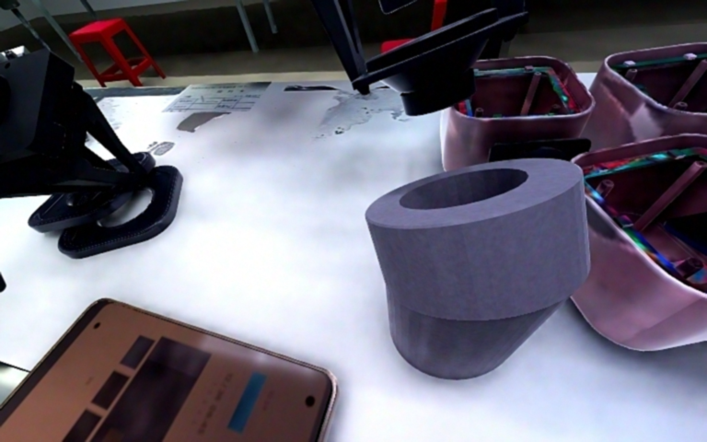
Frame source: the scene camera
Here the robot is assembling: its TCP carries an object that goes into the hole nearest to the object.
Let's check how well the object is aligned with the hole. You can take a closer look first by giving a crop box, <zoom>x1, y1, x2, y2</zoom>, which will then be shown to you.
<zoom>290, 0, 600, 310</zoom>
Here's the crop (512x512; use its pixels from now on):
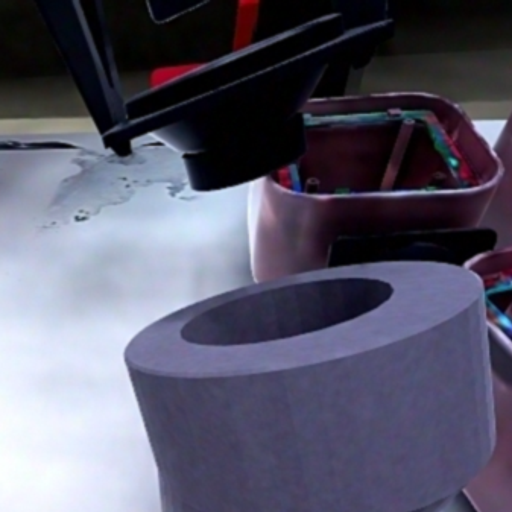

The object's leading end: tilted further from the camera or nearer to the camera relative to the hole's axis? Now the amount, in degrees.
Further, 12°

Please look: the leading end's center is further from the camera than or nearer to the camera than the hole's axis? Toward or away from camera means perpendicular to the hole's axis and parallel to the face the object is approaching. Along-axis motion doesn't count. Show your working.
Leading end at (247, 170), hole at (277, 308)
Gap along the axis ≈ 30.1 mm
Pushed straight in, it lands at (271, 289)
Its miss has a component of 19.8 px further from the camera
Scale that way ≈ 0.94 px/mm
Offset = 19.8 / 0.94 = 21.1 mm
Answer: Further
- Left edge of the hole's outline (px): (180, 330)
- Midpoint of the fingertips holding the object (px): (233, 106)
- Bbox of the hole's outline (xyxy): [180, 277, 394, 345]
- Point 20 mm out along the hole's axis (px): (259, 217)
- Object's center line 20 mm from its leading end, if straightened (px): (228, 81)
